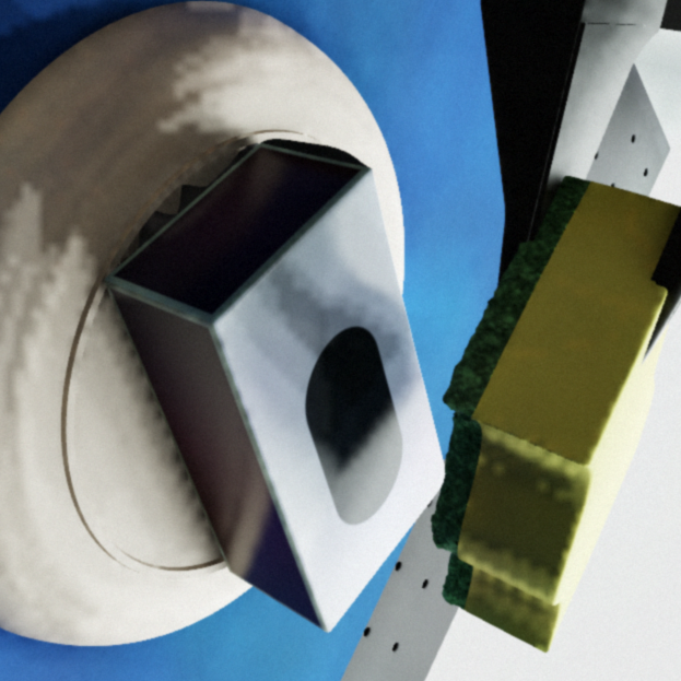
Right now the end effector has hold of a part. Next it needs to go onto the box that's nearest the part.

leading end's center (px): [492, 396]
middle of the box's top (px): [350, 414]
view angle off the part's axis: 80.1°
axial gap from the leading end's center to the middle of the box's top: 30.2 mm
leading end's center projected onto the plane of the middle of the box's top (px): [388, 357]
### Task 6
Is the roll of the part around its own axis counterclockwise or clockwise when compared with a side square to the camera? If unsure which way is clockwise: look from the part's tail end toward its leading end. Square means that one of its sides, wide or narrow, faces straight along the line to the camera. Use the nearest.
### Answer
clockwise
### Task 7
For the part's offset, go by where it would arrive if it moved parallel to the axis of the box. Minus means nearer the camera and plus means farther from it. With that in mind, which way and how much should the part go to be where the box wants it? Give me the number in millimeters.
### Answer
-7.4 mm
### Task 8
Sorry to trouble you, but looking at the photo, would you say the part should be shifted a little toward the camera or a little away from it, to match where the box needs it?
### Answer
toward
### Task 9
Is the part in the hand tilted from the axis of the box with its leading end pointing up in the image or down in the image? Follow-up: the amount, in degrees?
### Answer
up, 1.2°
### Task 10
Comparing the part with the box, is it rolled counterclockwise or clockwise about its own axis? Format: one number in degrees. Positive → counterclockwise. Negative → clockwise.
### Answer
7.3
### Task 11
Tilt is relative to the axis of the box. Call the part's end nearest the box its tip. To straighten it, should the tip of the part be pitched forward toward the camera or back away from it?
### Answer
The tip should be pitched back away from the camera.
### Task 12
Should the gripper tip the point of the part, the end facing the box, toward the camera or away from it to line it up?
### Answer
Away from it
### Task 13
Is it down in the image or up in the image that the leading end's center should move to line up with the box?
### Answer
down
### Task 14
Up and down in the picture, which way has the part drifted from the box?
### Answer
Up
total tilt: 15.3°
